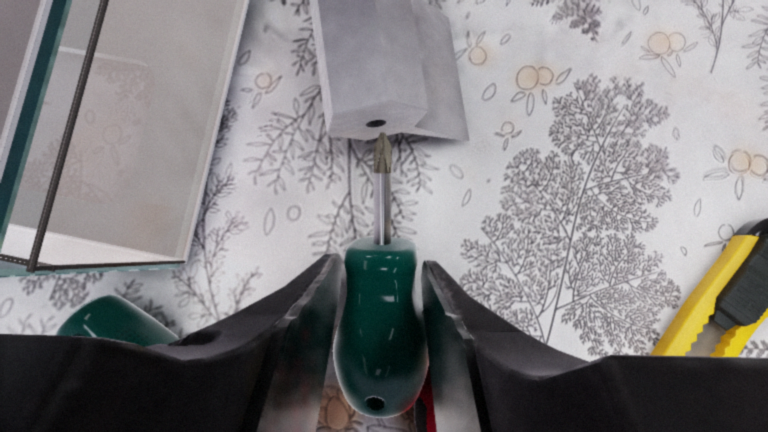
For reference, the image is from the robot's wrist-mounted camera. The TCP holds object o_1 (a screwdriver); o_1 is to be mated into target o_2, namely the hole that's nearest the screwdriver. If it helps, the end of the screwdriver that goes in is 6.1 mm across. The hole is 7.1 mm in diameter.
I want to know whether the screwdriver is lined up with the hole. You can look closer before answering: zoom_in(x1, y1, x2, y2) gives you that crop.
zoom_in(320, 80, 470, 230)
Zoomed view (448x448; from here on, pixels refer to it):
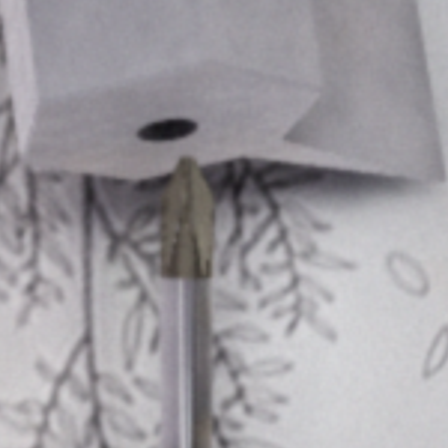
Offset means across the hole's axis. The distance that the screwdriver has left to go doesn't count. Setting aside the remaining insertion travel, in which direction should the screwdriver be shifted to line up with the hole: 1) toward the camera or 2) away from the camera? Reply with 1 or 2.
2
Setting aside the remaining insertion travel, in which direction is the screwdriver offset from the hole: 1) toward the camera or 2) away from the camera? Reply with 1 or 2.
1
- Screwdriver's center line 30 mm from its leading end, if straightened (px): x=226, y=423
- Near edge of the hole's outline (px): x=165, y=119
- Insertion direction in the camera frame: [-0.14, -0.98, 0.11]
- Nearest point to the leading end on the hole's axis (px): x=172, y=167
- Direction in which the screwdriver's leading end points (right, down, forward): [0.01, -0.98, -0.18]
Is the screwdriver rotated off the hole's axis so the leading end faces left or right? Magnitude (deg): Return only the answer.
Right, 9°
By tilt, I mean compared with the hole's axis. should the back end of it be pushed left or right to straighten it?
right
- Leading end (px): x=187, y=156
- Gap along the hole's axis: 4.4 mm
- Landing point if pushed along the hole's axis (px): x=182, y=118
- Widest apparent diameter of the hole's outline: 62 px
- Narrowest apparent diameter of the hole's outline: 21 px
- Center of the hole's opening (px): x=167, y=130
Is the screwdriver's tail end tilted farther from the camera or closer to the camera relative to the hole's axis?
Farther
